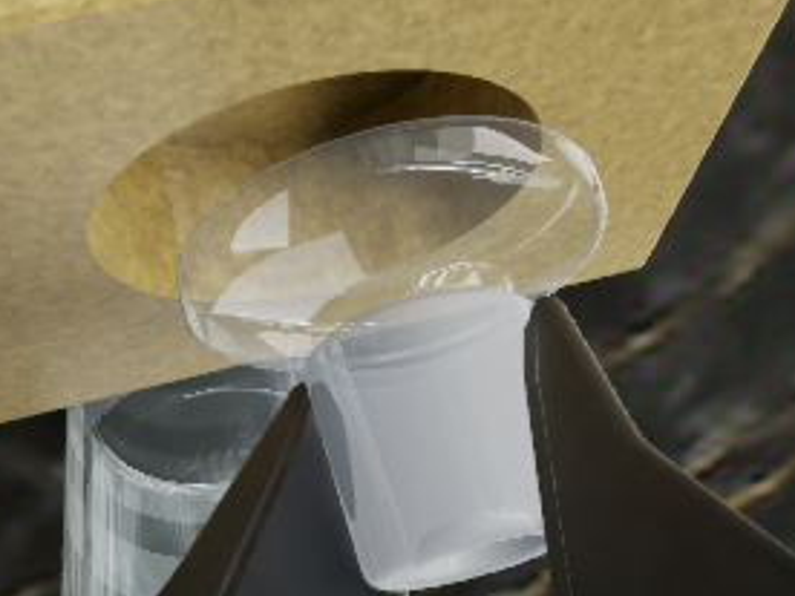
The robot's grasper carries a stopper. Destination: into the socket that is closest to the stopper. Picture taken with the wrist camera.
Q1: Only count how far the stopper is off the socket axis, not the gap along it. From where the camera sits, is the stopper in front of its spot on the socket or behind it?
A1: behind
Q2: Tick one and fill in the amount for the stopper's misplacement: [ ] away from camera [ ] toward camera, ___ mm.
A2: Away from camera, 3.8 mm
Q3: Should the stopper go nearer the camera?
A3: Yes
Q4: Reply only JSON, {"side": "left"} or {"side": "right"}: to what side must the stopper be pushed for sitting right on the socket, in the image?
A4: {"side": "left"}
